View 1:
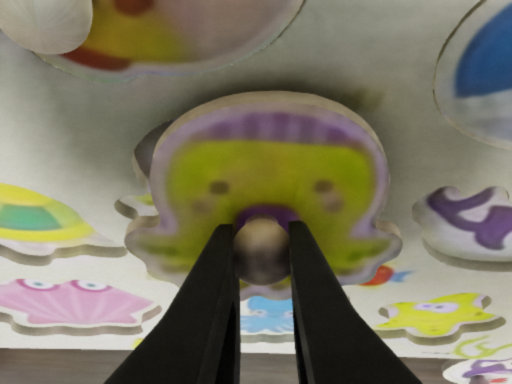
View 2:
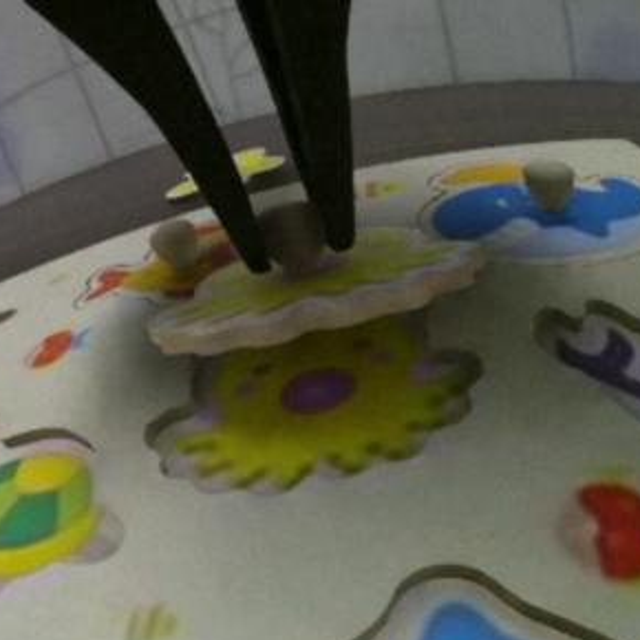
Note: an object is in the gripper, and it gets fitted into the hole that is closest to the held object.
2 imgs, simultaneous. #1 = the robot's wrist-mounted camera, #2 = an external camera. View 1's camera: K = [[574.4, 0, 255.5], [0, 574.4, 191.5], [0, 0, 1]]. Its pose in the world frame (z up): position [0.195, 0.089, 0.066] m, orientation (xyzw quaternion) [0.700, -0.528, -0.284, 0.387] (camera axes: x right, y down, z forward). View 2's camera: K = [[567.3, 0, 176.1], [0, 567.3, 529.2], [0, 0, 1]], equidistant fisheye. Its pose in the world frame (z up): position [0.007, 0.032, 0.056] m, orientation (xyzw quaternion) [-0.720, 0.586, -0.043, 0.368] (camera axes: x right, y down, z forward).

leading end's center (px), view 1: (265, 213)
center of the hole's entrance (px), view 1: (241, 195)
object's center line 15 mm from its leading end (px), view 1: (267, 268)
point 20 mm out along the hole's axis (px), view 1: (241, 272)
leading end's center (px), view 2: (313, 286)
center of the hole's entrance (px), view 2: (306, 375)
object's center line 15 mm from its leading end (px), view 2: (289, 208)
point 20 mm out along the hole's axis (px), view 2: (277, 280)
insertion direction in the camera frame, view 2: [0.37, 0.58, 0.73]
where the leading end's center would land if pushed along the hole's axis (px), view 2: (326, 335)
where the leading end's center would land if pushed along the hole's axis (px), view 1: (264, 169)
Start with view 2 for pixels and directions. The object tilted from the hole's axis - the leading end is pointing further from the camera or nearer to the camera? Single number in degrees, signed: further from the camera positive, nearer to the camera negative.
-14.5
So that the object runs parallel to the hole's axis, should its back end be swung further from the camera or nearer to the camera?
nearer
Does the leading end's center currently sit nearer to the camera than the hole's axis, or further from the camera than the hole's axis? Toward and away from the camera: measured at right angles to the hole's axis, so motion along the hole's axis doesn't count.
further
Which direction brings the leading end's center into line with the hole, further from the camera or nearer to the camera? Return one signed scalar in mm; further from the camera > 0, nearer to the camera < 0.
-11
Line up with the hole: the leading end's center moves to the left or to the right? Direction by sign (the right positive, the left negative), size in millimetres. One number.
-6
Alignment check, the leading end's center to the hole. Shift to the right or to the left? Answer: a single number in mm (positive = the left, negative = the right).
6
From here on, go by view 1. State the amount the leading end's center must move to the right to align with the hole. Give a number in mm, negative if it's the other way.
-5
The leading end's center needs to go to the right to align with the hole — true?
no
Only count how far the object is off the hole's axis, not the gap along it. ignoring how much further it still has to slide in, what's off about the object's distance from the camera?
it's too close
